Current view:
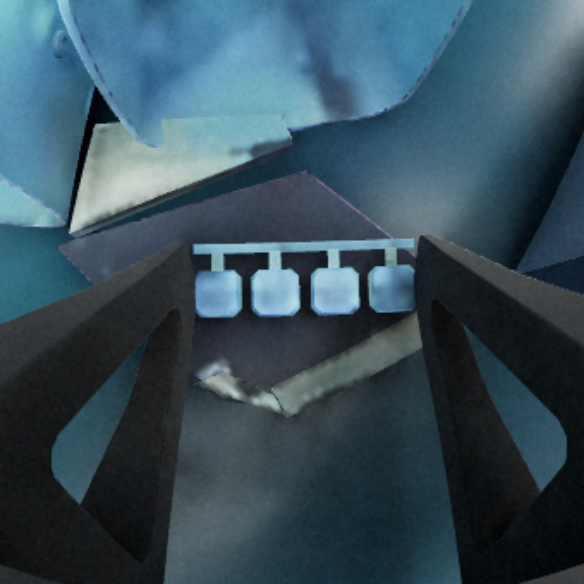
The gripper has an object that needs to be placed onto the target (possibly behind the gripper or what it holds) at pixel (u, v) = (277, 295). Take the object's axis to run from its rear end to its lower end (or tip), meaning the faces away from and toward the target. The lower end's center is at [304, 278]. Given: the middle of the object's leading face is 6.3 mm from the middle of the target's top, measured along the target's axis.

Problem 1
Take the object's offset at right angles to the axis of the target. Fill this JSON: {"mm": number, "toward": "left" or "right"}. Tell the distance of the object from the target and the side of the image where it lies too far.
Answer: {"mm": 5.9, "toward": "right"}

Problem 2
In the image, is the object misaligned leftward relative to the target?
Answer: No

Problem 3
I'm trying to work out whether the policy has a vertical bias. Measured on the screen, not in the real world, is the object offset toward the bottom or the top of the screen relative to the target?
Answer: Top

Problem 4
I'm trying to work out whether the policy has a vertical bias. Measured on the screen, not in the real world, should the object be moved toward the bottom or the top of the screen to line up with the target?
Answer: Bottom

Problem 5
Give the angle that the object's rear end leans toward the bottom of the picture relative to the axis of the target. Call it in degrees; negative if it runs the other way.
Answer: 7

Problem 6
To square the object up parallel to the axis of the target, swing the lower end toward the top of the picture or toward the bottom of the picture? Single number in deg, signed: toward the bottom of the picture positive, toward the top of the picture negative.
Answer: 7

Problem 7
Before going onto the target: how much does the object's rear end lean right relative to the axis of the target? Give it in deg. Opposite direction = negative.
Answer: -5
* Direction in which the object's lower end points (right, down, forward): [0.02, 0.14, 0.99]
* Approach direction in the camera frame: [-0.07, 0.26, 0.96]
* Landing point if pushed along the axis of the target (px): [302, 281]
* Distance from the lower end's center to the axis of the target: 6.9 mm
